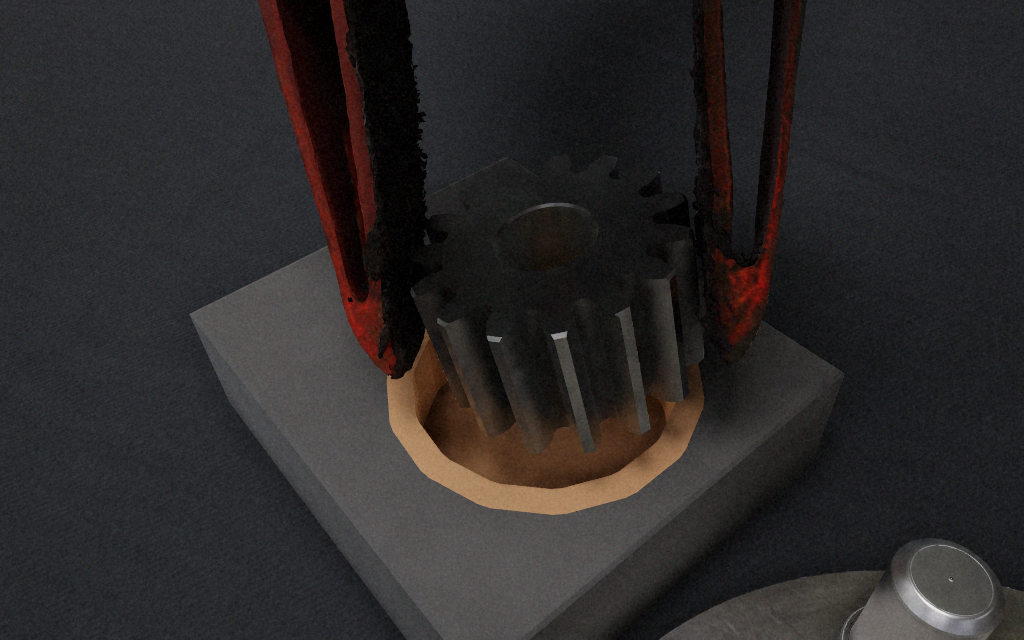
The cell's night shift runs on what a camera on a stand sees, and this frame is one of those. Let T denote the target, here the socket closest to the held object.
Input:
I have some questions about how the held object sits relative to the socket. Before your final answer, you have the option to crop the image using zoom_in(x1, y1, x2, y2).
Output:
zoom_in(210, 10, 840, 640)
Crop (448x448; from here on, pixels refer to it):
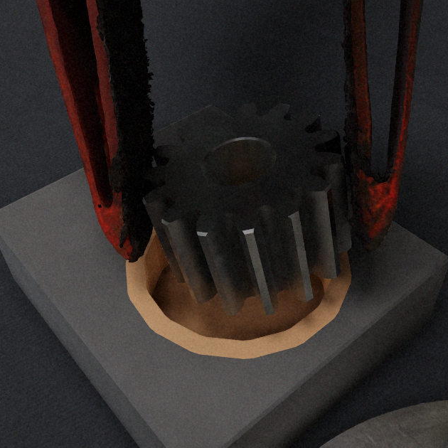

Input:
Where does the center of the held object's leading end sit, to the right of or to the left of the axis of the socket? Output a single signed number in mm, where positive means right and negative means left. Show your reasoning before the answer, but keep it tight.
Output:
Bottom at x=259, y=243, socket at x=237, y=260
Gap along the axis ≈ 10.1 mm
Pushed straight in, it lands at x=258, y=271
Its miss has a component of 21.5 px right
Scale that way ≈ 4.0 px/mm
Offset = 21.5 / 4.0 = 5.4 mm
Answer: 5.4

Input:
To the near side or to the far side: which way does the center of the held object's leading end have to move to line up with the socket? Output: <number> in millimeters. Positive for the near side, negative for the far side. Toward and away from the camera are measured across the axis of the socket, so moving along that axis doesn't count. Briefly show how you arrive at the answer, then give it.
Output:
Bottom at x=259, y=243, socket at x=237, y=260
Gap along the axis ≈ 10.1 mm
Pushed straight in, it lands at x=258, y=271
Its miss has a component of 10.8 px to the near side
Scale that way ≈ 3.04 px/mm
Offset = 10.8 / 3.04 = 3.6 mm
Answer: -3.6

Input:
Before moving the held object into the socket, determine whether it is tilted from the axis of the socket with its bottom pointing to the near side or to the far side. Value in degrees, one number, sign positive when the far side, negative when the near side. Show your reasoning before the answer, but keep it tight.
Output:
If it were straight, the held object would be seen about 43° from end-on
It's seen about 44° from end-on
Its back end leans 44 - 43 = 1° to the far side, so its bottom points to the near side
Answer: -1

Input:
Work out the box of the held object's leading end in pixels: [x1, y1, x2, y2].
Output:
[172, 183, 351, 316]

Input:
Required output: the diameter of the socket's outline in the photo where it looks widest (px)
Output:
188 px

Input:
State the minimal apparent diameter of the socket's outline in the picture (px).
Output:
142 px

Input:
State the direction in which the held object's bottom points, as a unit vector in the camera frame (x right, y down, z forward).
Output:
[0.22, 0.71, 0.67]

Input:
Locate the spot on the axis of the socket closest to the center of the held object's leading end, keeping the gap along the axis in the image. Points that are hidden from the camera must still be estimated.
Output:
x=236, y=232

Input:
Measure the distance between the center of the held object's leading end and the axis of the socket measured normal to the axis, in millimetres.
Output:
6.4 mm
